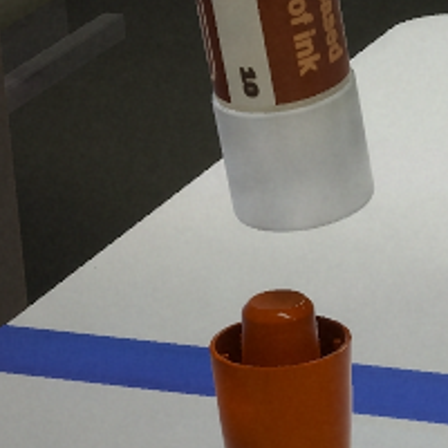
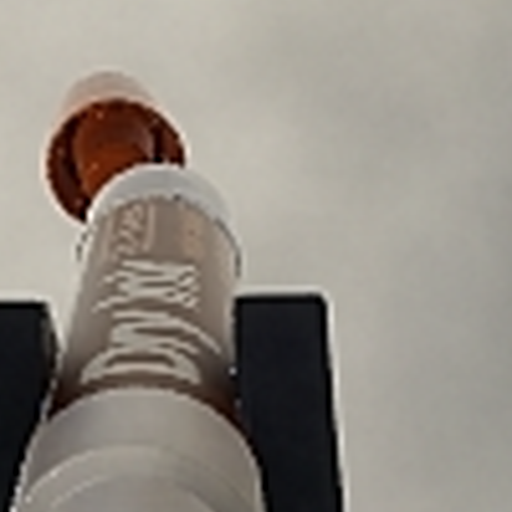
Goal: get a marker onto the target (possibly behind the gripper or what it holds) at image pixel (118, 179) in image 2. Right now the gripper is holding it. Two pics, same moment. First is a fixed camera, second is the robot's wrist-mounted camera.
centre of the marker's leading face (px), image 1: (304, 200)
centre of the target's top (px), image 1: (277, 299)
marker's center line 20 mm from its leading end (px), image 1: (277, 55)
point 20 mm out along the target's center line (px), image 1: (265, 150)
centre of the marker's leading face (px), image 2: (160, 236)
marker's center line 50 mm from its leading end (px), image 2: (150, 365)
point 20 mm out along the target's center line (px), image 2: (126, 228)
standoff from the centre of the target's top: 12 mm
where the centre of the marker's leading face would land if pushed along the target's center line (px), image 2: (154, 207)
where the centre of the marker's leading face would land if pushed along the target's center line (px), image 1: (310, 285)
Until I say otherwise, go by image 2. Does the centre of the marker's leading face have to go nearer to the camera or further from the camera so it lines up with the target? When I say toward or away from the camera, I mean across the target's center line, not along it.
nearer
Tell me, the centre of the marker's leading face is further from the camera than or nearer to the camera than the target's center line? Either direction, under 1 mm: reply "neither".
further
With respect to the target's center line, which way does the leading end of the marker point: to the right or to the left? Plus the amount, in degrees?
right, 4 degrees
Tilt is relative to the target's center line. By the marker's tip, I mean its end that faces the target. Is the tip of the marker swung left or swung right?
It's swung right.
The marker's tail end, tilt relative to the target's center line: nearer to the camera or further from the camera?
nearer
